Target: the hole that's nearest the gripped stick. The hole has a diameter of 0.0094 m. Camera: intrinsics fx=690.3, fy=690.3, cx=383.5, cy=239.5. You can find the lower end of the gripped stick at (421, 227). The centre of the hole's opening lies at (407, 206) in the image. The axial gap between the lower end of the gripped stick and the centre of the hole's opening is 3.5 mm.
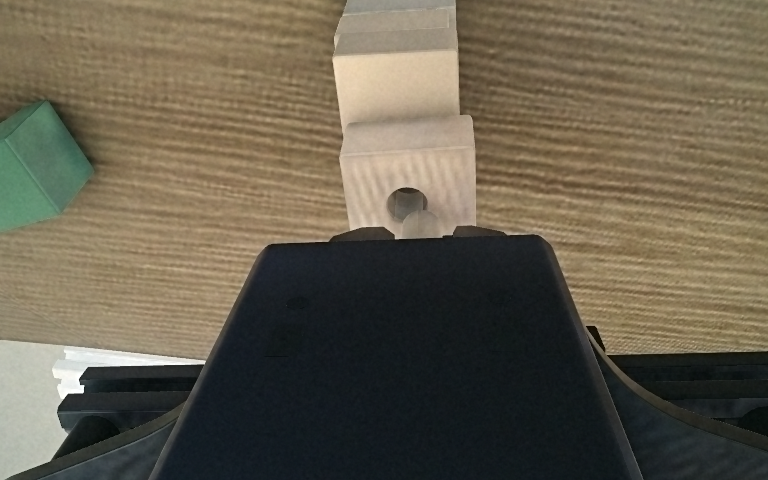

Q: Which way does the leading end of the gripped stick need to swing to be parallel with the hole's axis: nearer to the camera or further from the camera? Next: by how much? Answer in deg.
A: 15° nearer

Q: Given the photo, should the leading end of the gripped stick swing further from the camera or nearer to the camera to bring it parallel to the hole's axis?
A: nearer

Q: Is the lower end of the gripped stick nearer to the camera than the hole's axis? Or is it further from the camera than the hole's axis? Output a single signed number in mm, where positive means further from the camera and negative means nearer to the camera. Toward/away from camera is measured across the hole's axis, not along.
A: +4

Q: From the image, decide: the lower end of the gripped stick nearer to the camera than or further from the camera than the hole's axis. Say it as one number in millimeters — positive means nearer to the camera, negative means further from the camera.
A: -4

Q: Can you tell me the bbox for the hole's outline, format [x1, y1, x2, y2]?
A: [386, 188, 428, 222]

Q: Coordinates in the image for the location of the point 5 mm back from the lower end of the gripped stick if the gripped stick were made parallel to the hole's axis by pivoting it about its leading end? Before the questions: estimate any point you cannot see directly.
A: (421, 240)

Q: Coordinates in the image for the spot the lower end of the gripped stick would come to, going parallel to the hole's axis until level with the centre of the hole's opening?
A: (421, 219)

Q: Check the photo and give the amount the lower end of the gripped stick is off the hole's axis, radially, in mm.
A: 5
